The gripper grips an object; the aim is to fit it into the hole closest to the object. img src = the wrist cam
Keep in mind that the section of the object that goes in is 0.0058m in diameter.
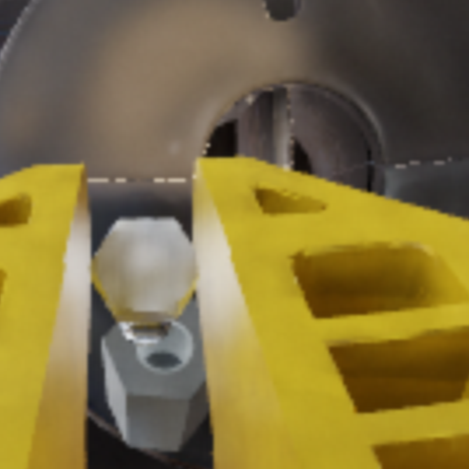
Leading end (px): [145, 324]
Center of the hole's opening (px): [164, 346]
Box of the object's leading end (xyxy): [120, 300, 170, 347]
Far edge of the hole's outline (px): [166, 323]
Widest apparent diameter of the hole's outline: 50 px
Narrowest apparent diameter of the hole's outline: 46 px
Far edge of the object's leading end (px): [147, 300]
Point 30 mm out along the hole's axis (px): [172, 270]
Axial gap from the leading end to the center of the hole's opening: 17.4 mm
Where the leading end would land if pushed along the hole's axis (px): [144, 362]
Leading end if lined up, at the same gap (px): [168, 306]
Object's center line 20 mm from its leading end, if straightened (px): [147, 265]
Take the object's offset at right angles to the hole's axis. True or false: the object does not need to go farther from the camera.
False
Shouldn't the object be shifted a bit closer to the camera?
No
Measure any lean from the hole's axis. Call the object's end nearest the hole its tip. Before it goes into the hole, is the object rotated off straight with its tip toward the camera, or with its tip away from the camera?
It's rotated with its tip away from the camera.
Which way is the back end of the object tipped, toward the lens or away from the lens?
Toward the lens
